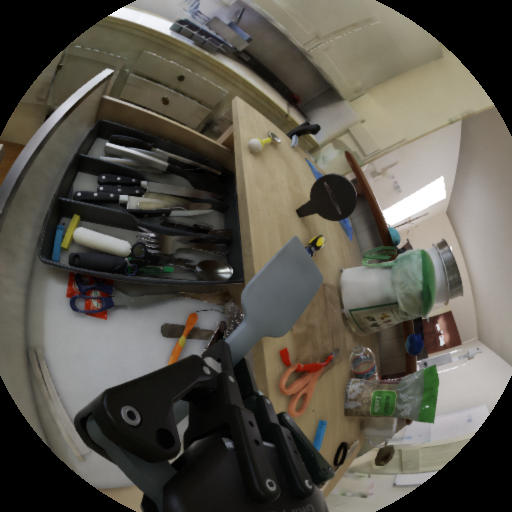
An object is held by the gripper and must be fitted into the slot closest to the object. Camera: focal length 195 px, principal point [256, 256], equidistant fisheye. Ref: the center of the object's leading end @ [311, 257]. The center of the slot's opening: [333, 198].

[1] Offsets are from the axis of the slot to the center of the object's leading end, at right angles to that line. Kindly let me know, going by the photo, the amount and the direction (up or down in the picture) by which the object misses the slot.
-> Down, 5.5 mm
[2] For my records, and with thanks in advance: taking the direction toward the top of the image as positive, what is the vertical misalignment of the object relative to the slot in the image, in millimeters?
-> -5.5 mm
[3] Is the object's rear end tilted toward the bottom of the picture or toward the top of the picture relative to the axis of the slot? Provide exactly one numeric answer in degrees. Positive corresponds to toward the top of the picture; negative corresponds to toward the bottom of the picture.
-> -21.3
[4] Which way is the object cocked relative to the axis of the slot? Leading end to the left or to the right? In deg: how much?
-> 13.8 degrees right
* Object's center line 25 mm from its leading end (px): [296, 277]
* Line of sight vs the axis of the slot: 13.6 degrees
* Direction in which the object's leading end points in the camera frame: [0.64, -0.66, 0.39]
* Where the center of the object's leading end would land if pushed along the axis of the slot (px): [339, 202]
